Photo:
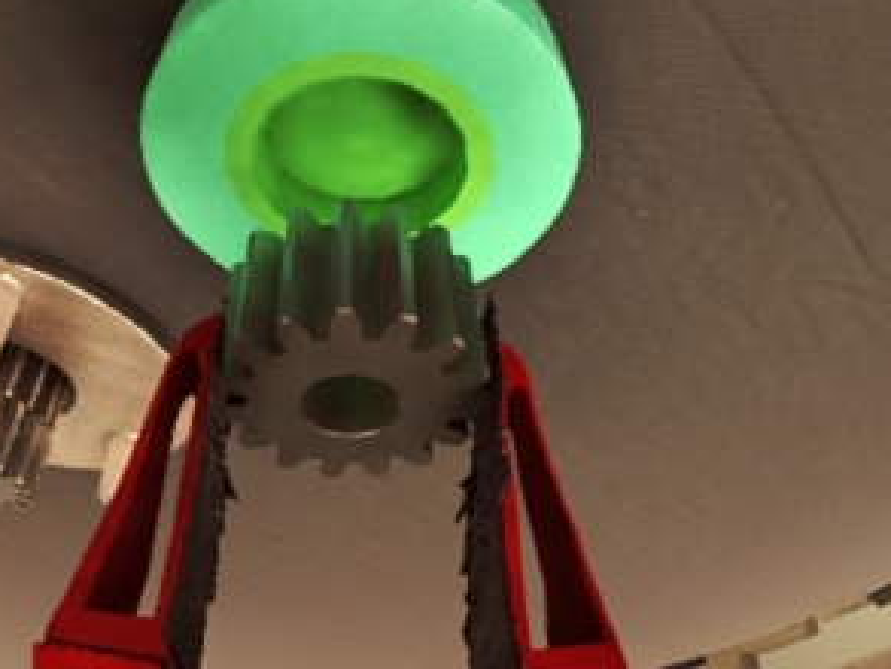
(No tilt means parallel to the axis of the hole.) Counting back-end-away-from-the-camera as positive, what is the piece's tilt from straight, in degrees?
-5.5 degrees
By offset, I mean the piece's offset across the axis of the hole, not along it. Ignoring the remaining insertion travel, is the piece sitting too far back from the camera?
No.
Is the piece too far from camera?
No
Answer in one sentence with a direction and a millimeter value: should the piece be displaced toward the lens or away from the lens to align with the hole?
It should be displaced 2.0 mm away from the lens.
